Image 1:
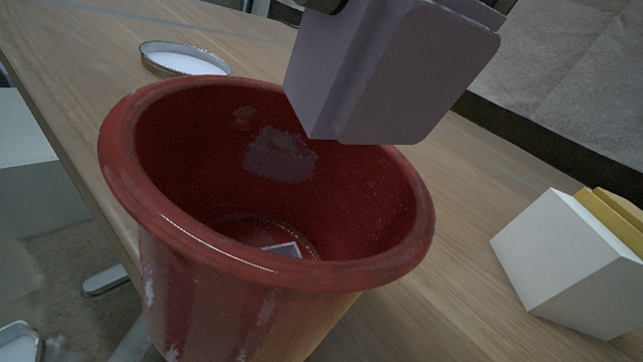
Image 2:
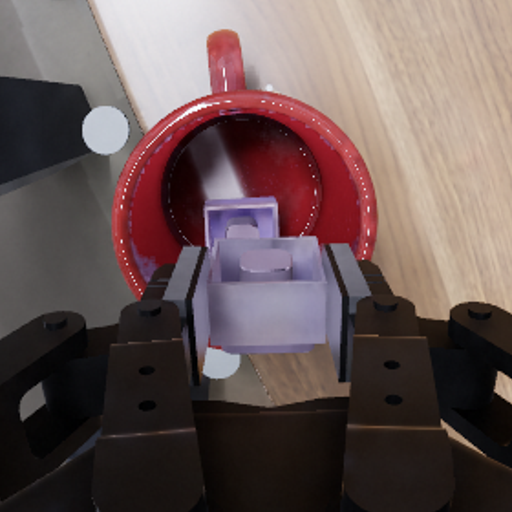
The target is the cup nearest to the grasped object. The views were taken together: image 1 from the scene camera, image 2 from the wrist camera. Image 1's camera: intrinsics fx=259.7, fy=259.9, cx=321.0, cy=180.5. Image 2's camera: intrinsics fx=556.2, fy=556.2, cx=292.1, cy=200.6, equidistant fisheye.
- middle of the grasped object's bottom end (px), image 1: (348, 115)
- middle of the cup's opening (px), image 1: (299, 141)
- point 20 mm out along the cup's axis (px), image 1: (322, 77)
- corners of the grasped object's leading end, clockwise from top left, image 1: (281, 87), (376, 99), (410, 141), (308, 139)
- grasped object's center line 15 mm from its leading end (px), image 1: (378, 60)
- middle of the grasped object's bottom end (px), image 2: (266, 265)
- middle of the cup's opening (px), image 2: (245, 228)
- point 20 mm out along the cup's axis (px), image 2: (247, 242)
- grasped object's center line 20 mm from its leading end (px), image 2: (266, 294)
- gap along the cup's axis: 14.7 mm
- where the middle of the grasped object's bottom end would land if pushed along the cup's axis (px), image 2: (263, 253)
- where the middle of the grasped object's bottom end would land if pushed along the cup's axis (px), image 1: (328, 160)
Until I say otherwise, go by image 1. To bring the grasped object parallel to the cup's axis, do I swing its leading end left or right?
right
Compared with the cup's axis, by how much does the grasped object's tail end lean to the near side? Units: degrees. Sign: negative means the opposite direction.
9
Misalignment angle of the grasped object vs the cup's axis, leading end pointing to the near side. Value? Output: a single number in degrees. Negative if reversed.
-9
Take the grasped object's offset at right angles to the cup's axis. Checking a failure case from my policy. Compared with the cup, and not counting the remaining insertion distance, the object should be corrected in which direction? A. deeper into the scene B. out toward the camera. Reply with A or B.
A
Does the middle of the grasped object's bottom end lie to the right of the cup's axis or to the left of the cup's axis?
right
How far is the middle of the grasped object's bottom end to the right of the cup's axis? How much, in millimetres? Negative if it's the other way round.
10.1
